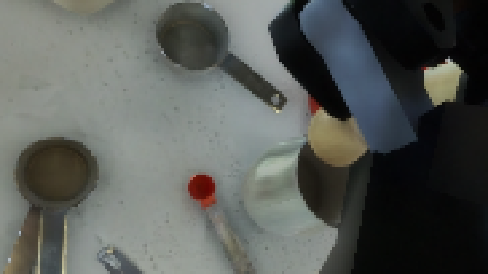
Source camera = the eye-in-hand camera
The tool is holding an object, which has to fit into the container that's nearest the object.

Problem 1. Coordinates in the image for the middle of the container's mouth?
[350, 173]
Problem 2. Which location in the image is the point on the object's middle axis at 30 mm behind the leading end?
[353, 130]
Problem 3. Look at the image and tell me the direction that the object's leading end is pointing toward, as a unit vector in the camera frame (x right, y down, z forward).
[-0.37, 0.08, 0.93]
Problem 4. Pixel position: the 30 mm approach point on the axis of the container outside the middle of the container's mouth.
[369, 168]
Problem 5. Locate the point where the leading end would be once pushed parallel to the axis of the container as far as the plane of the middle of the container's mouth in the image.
[333, 136]
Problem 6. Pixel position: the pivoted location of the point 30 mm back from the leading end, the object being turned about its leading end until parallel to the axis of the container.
[355, 126]
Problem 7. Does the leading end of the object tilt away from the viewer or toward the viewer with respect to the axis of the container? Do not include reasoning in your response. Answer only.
away
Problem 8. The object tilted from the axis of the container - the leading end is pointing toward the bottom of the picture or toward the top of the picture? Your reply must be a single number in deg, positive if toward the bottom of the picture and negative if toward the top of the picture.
-2.9
